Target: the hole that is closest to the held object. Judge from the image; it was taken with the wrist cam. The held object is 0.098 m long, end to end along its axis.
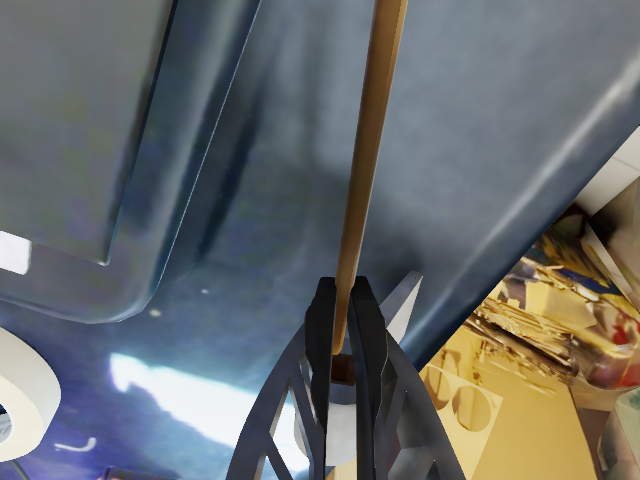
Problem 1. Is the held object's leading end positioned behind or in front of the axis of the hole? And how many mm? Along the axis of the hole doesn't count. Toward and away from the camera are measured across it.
0.5 mm behind
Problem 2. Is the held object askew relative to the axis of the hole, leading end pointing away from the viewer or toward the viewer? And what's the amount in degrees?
8° away
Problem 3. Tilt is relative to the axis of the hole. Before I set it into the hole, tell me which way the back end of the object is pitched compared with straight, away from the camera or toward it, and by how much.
Toward the camera by 8°
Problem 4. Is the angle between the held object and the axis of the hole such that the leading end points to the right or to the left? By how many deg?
0°
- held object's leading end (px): (333, 348)
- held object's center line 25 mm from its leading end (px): (342, 296)
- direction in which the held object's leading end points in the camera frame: [-0.07, 0.69, 0.72]
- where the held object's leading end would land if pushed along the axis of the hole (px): (330, 365)
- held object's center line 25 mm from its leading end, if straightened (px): (344, 287)
